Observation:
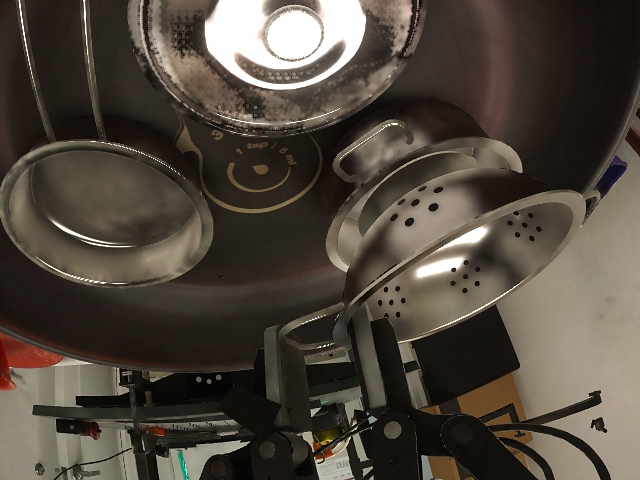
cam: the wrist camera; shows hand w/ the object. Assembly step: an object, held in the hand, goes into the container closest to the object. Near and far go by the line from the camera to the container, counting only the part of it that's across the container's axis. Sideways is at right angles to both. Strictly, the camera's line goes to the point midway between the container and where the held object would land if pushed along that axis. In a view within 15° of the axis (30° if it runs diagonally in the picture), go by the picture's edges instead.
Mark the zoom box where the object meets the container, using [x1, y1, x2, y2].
[250, 0, 620, 370]
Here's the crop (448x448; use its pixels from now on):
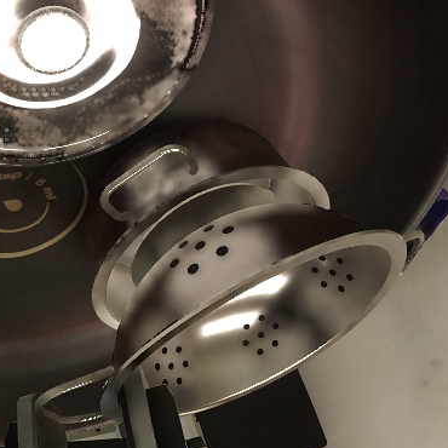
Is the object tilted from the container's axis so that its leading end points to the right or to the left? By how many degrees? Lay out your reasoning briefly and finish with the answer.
Leading end at [209, 247]
30 mm back along its center line: [250, 323]
If it were straight, that would be at [247, 325]
The difference has a component of 3.7 px to the right
At about 3.29 px/mm, that's 3.7 / 3.29 = 1.1 mm
Its back end leans asin(1.1 / 30) = 2° that way, so its leading end points to the left
Answer: 2° left
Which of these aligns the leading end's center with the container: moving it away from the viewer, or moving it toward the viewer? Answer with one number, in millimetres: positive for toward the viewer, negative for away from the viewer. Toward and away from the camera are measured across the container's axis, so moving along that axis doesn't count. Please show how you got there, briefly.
Leading end at [209, 247], container at [219, 269]
Gap along the axis ≈ 1.1 mm
Pushed straight in, it lands at [208, 245]
Its miss has a component of 27.0 px toward the viewer
Scale that way ≈ 1.36 px/mm
Offset = 27.0 / 1.36 = 19.9 mm
Answer: -19.9
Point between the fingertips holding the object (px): [87, 393]
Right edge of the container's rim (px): [320, 215]
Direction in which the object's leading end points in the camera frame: [-0.26, -0.80, 0.55]
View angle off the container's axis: 63°
